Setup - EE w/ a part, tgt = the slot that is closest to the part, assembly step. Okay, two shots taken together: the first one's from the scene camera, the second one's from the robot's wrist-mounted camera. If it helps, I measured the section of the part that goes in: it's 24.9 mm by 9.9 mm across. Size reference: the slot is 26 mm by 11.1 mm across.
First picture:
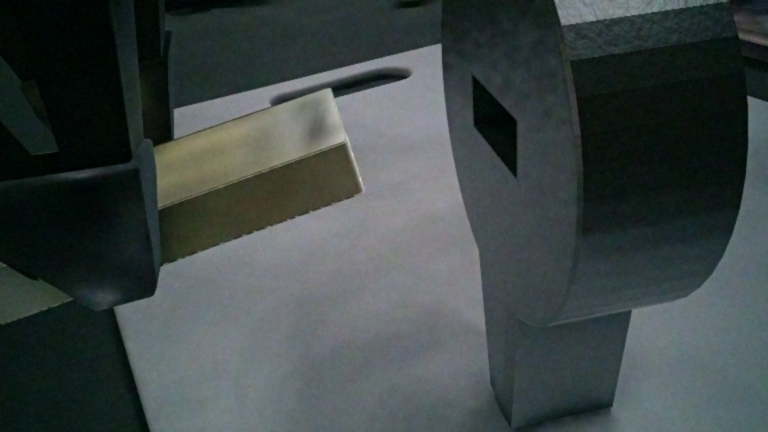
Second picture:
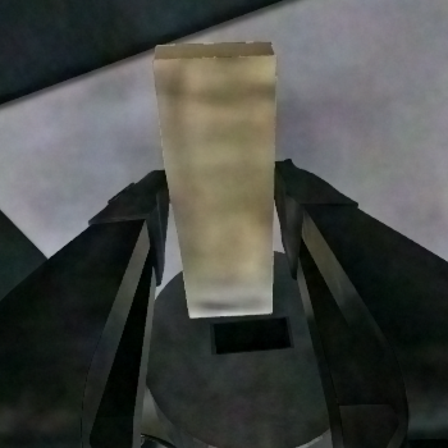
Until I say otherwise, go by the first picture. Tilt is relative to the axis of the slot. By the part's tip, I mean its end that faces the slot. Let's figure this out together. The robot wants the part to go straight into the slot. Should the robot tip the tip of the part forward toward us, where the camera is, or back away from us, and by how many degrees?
Back away from us, 5 degrees.
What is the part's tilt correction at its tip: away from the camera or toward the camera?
The tip needs 5° away from the camera.
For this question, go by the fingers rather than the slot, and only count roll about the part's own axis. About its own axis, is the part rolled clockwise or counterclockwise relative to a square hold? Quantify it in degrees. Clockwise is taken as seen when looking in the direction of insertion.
0°
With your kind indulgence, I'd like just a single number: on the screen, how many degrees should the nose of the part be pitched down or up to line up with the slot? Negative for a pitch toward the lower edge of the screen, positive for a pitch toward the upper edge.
-10°
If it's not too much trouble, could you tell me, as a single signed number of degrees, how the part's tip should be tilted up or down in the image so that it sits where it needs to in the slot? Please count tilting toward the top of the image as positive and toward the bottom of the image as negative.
-10°
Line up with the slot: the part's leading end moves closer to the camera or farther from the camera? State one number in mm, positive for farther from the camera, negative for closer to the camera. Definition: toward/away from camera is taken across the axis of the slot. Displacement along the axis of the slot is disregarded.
8
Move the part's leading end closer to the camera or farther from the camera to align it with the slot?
farther
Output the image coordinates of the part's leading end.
(347, 136)
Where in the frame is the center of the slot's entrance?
(493, 123)
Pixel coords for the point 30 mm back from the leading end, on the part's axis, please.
(181, 193)
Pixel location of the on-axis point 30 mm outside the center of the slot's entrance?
(335, 148)
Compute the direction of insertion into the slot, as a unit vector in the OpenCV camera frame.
[0.98, -0.17, 0.12]
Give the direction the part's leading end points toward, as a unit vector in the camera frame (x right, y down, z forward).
[0.94, -0.33, 0.00]
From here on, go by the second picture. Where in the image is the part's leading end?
(230, 304)
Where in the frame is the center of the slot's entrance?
(251, 335)
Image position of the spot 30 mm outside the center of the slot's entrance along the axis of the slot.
(250, 284)
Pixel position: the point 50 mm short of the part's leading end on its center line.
(221, 161)
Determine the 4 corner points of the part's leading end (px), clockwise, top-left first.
(190, 294), (268, 290), (272, 314), (189, 319)
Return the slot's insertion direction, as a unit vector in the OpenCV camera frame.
[0.07, 0.74, 0.67]
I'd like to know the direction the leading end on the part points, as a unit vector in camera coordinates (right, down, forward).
[0.07, 0.86, 0.51]
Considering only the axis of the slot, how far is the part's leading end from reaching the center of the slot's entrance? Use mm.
28 mm
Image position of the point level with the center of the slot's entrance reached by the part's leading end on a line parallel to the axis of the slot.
(233, 350)
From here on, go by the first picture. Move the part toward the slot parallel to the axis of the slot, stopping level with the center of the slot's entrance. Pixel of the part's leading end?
(504, 111)
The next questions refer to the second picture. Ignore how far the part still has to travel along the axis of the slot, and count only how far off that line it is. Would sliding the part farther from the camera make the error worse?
No
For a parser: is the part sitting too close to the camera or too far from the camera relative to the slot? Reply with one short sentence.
It is too close to the camera.
